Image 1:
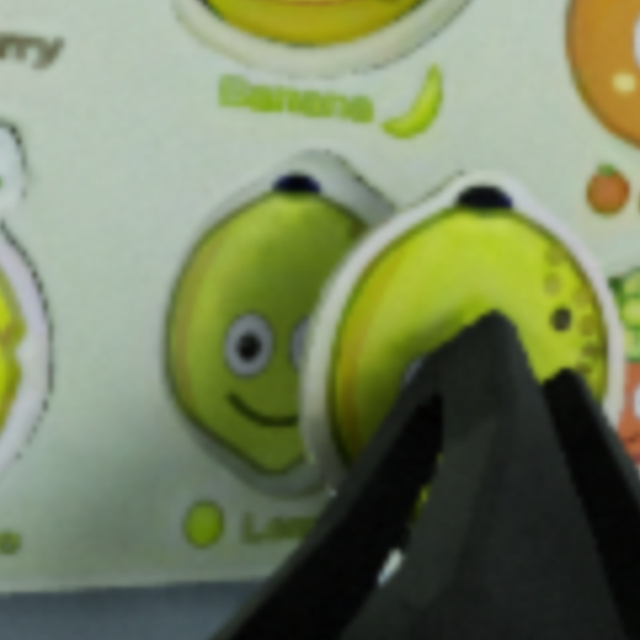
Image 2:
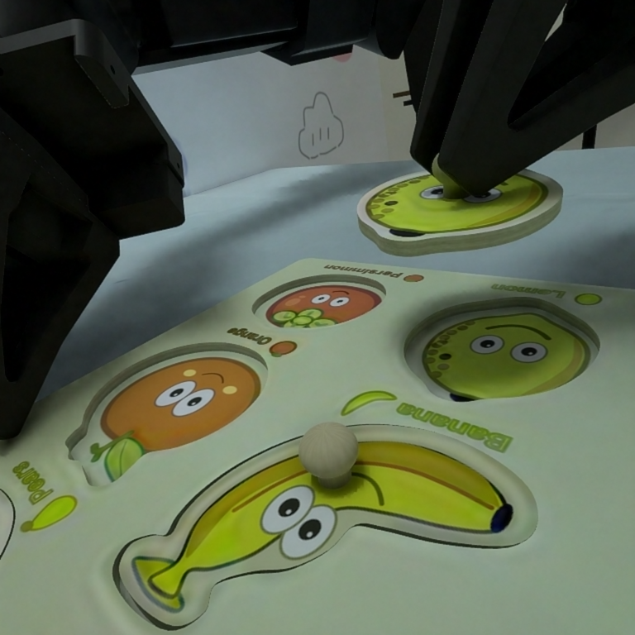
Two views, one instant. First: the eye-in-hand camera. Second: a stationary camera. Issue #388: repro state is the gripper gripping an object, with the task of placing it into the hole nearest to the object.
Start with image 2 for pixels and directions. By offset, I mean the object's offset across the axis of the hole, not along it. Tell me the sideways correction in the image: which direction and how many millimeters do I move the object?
Right, 8.5 mm
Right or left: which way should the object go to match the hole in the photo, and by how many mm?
Right, 8.5 mm
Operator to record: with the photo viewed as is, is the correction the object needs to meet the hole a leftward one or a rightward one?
Rightward
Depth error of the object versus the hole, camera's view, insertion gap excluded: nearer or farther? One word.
farther
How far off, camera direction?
4.2 mm too far from the camera.
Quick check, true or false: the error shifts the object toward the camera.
False
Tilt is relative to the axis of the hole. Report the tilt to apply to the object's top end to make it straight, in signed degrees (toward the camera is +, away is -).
-5°
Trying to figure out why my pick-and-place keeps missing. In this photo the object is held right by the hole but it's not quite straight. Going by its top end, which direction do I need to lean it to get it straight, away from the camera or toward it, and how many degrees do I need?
Away from the camera, 5°
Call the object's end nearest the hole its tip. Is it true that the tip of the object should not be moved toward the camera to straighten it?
No
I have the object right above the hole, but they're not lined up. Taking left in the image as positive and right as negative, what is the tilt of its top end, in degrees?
-4°
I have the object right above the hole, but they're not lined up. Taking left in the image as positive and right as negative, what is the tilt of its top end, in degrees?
-4°
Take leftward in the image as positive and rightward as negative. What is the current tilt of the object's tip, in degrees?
4°
